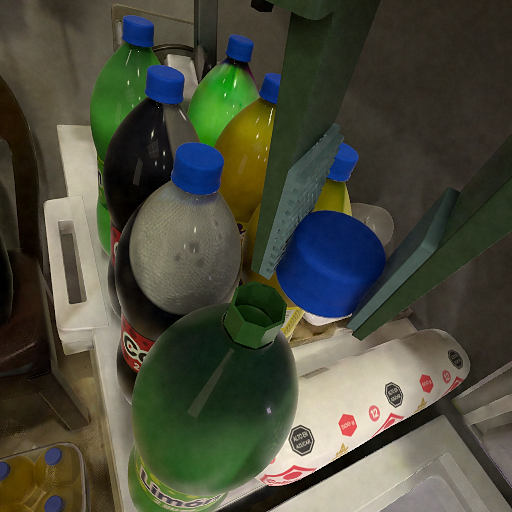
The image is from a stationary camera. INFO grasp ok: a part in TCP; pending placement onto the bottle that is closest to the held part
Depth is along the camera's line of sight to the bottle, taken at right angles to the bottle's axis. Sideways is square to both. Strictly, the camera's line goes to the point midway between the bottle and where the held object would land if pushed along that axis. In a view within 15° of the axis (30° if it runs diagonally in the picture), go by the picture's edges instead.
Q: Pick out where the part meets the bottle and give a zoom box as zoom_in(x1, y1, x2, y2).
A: zoom_in(170, 190, 410, 430)
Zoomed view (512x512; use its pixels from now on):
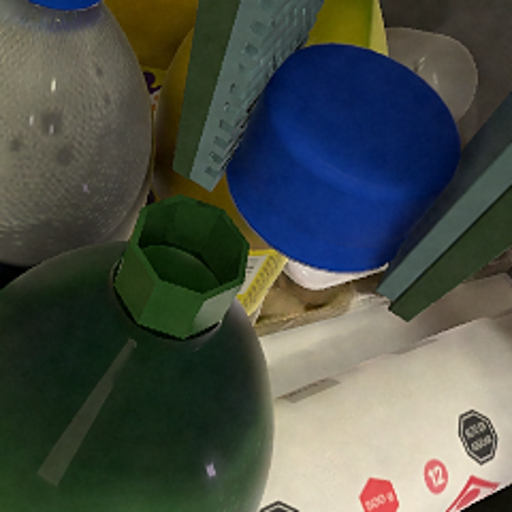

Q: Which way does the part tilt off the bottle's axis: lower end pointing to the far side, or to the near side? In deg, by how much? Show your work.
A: Lower end at (321, 186)
10 mm back along its center line: (345, 147)
If it were straight, that would be at (347, 145)
The difference has a component of 3.4 px to the near side
At about 4.2 px/mm, that's 3.4 / 4.2 = 0.8 mm
Its upper end leans asin(0.8 / 10) = 5° that way, so its lower end points to the far side
Answer: 5° to the far side

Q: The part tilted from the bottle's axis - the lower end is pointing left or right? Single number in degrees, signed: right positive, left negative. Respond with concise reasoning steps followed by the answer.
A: Lower end at (321, 186)
10 mm back along its center line: (345, 147)
If it were straight, that would be at (347, 145)
The difference has a component of 1.4 px left
At about 6.8 px/mm, that's 1.4 / 6.8 = 0.2 mm
Its upper end leans asin(0.2 / 10) = 1° that way, so its lower end points right
Answer: 1

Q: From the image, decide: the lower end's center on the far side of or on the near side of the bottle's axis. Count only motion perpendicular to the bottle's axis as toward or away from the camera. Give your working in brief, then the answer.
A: Lower end at (321, 186), bottle at (191, 244)
Gap along the axis ≈ 34.4 mm
Pushed straight on, it lands at (249, 299)
Its miss has a component of 18.2 px to the near side
Scale that way ≈ 4.06 px/mm
Offset = 18.2 / 4.06 = 4.5 mm
Answer: near side

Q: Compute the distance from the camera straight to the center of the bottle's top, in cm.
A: 14.8 cm

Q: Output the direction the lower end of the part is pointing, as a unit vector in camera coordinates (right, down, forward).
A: [-0.22, 0.63, 0.74]
